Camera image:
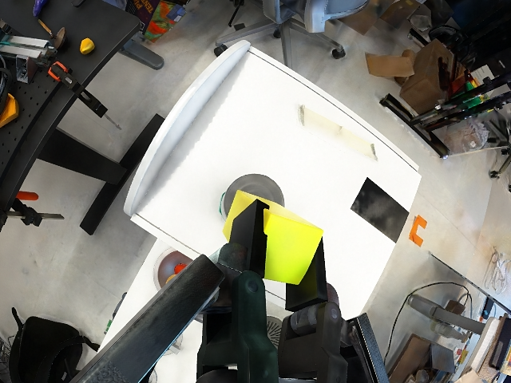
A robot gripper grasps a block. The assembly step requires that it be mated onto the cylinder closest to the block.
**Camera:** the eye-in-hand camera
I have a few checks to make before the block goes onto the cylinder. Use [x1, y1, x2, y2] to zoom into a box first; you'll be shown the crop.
[170, 150, 310, 290]
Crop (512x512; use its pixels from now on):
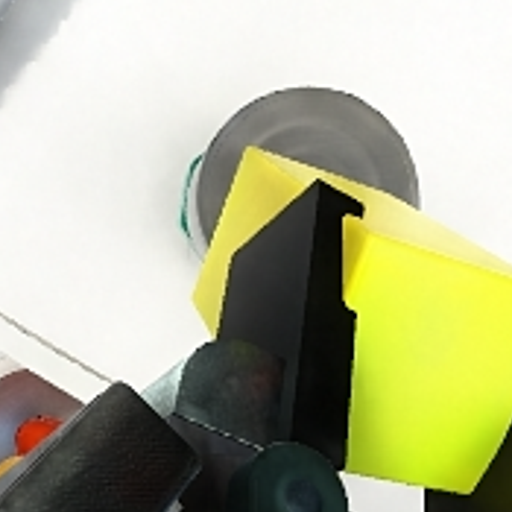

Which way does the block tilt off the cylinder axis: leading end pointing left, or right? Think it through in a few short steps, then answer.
Leading end at (291, 246)
50 mm back along its center line: (398, 348)
If it were straight, that would be at (347, 251)
The difference has a component of 55.0 px right
At about 7.59 px/mm, that's 55.0 / 7.59 = 7.2 mm
Its tail end leans asin(7.2 / 50) = 8° that way, so its leading end points left
=> Left

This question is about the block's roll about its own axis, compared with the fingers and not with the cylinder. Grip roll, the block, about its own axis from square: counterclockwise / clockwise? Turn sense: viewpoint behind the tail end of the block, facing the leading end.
Counterclockwise

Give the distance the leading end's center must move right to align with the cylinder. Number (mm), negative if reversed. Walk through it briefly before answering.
Leading end at (291, 246), cylinder at (307, 202)
Gap along the axis ≈ 8.8 mm
Pushed straight on, it lands at (284, 245)
Its miss has a component of 22.3 px left
Scale that way ≈ 5.28 px/mm
Offset = 22.3 / 5.28 = 4.2 mm
=> +4.2

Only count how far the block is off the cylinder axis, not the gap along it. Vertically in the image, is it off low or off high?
Low

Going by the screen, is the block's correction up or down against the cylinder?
The correction is up on the screen.

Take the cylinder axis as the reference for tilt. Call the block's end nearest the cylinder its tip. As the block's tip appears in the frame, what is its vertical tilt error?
Tip tilted up

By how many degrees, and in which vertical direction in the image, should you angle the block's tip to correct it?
15° down

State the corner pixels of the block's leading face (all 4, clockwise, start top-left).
(245, 143), (391, 193), (333, 340), (188, 300)

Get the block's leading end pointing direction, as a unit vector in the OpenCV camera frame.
[-0.30, -0.18, 0.94]
